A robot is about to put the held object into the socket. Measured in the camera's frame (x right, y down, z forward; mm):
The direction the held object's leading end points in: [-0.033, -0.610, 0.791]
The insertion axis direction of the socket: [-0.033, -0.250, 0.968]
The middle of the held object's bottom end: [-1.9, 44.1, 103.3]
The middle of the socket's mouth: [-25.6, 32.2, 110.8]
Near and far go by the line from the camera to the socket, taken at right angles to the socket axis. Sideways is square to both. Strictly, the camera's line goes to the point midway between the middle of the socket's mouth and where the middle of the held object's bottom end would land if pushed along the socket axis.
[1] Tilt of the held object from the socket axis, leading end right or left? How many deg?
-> 4° left
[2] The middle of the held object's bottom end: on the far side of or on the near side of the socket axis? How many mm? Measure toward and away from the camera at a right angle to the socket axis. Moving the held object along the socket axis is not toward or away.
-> 5.7 mm to the far side
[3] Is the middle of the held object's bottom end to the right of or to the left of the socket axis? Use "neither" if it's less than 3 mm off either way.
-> right
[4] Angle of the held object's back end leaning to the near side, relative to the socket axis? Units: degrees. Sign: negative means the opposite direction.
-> -23
